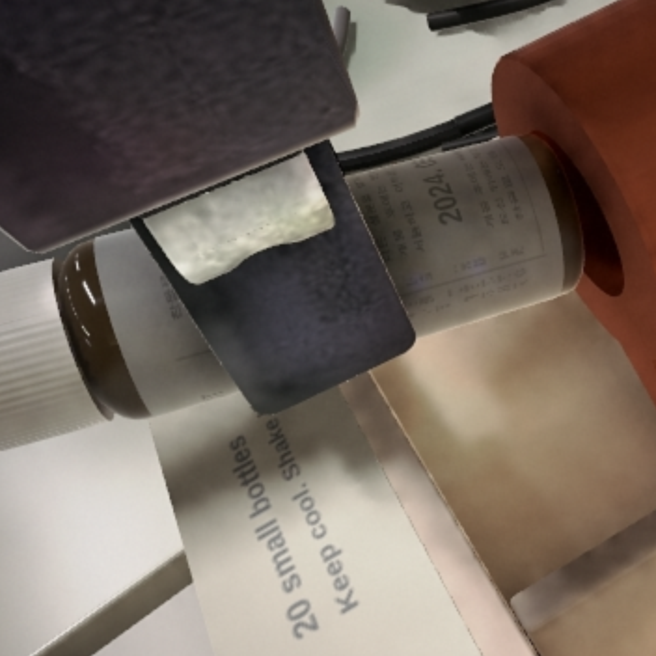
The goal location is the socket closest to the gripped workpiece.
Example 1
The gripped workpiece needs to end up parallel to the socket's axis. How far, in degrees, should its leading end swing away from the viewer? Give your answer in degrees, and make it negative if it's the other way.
-3
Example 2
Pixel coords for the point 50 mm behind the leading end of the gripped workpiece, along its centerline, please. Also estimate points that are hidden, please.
[201, 307]
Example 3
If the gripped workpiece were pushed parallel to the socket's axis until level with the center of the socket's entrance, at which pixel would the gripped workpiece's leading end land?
[570, 203]
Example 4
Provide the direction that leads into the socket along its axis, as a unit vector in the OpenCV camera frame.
[0.85, -0.48, 0.22]
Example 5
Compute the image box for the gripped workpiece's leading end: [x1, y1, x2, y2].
[526, 131, 588, 289]
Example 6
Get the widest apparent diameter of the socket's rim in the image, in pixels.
186 px
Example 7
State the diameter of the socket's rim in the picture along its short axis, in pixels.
50 px
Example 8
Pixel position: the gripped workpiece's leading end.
[555, 211]
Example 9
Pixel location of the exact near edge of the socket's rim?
[598, 203]
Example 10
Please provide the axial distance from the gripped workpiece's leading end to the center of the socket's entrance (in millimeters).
3 mm
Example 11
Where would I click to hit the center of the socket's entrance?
[573, 215]
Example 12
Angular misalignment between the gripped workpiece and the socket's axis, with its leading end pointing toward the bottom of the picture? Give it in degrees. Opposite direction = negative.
12
